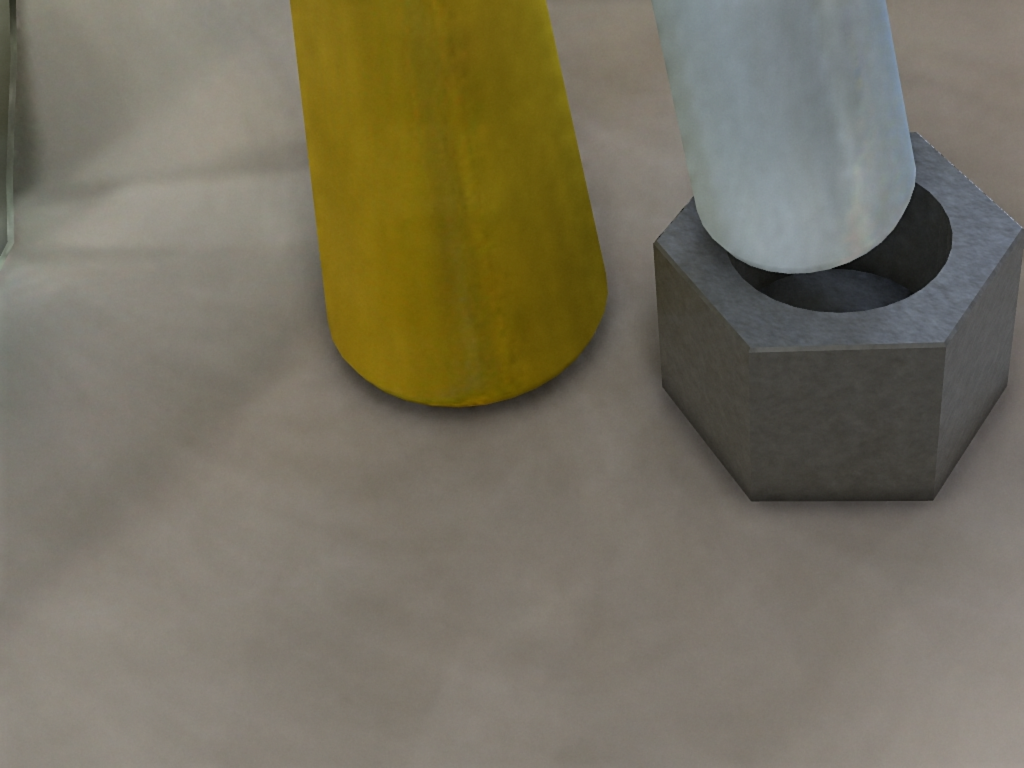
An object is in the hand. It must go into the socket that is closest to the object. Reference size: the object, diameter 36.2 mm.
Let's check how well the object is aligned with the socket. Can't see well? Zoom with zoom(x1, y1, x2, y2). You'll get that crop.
zoom(504, 0, 1024, 520)
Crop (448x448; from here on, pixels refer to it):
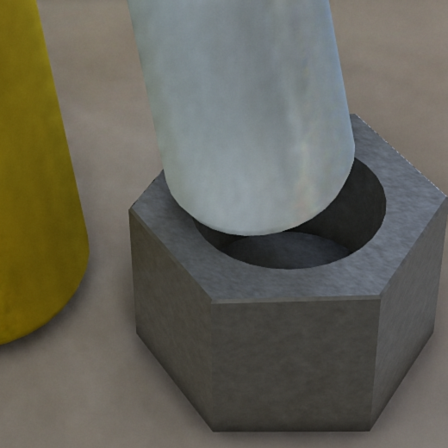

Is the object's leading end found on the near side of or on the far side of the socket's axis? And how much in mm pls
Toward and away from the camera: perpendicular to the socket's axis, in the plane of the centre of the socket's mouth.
Far side, 3 mm

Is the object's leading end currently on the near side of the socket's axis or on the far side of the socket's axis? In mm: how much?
Far side, 3 mm

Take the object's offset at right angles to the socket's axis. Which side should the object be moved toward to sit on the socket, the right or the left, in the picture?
right

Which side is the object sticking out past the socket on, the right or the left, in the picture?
left

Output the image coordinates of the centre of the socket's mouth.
(287, 201)

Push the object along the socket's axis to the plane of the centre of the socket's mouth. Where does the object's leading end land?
(260, 190)

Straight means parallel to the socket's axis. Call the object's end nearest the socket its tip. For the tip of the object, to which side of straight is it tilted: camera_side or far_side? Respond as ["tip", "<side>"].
["tip", "far_side"]

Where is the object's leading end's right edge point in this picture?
(352, 161)

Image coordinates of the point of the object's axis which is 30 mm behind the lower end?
(238, 56)

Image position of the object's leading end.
(261, 170)

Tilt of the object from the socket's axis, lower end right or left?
Right

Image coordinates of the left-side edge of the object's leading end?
(172, 178)
